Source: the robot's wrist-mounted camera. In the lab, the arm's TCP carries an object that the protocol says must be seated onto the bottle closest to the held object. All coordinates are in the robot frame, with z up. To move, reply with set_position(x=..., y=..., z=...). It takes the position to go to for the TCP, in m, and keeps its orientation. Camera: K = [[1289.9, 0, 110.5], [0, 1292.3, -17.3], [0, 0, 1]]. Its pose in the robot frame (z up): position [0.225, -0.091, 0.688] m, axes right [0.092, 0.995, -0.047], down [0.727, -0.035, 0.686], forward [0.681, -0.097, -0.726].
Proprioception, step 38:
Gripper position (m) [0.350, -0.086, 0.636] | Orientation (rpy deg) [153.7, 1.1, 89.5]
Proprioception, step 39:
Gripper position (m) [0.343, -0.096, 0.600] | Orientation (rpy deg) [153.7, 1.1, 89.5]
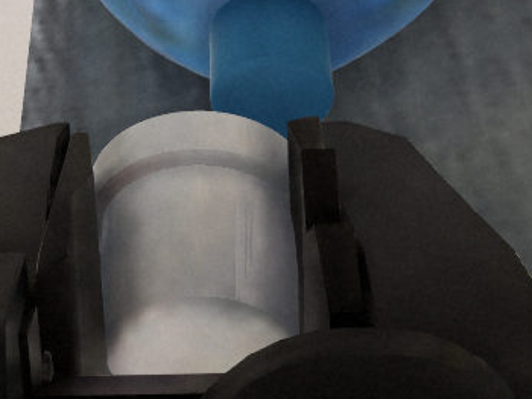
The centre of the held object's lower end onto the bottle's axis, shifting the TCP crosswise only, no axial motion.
set_position(x=0.346, y=-0.087, z=0.600)
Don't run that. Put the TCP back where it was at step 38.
set_position(x=0.350, y=-0.086, z=0.636)
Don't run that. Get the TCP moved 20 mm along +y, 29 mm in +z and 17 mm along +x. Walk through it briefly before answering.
Now at [0.343, -0.096, 0.600]
Move by [0.017, 0.020, 0.029]
x: 0.343 + 0.017 = 0.360
y: -0.096 + 0.020 = -0.076
z: 0.600 + 0.029 = 0.629
=> set_position(x=0.360, y=-0.076, z=0.629)
